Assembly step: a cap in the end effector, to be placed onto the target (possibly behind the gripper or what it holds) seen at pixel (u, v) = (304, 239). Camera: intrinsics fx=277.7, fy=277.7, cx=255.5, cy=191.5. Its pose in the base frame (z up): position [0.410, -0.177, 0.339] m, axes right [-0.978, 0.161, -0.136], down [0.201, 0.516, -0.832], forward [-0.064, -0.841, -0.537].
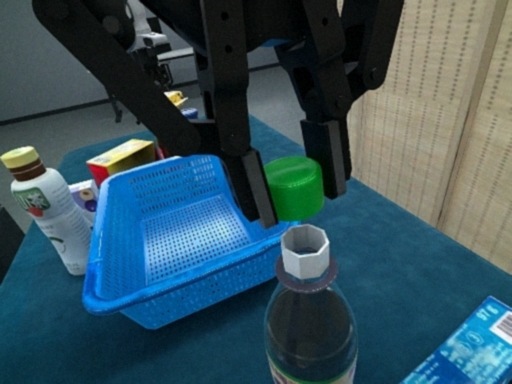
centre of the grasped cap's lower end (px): (293, 202)
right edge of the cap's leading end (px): (324, 198)
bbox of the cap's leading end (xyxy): [264, 185, 324, 221]
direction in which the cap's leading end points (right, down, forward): [0.20, 0.82, 0.53]
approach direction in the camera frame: [0.14, 0.83, 0.54]
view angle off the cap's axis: 54 degrees
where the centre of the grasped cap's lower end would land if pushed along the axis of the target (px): (295, 228)
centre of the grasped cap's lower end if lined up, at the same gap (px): (302, 212)
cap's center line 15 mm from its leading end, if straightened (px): (291, 176)

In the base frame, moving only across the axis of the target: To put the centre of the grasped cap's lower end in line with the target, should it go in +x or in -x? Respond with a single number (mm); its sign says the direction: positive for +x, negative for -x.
-1.7

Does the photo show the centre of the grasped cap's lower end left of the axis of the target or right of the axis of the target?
left

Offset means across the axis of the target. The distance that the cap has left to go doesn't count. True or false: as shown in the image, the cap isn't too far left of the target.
False

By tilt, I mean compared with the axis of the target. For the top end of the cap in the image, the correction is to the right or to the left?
right

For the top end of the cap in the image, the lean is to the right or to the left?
left

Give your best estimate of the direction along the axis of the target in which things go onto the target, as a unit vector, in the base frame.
[0.00, 0.00, -1.00]

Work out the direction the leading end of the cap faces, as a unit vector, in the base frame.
[-0.07, 0.01, -1.00]

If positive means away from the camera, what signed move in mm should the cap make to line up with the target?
-9.1 mm
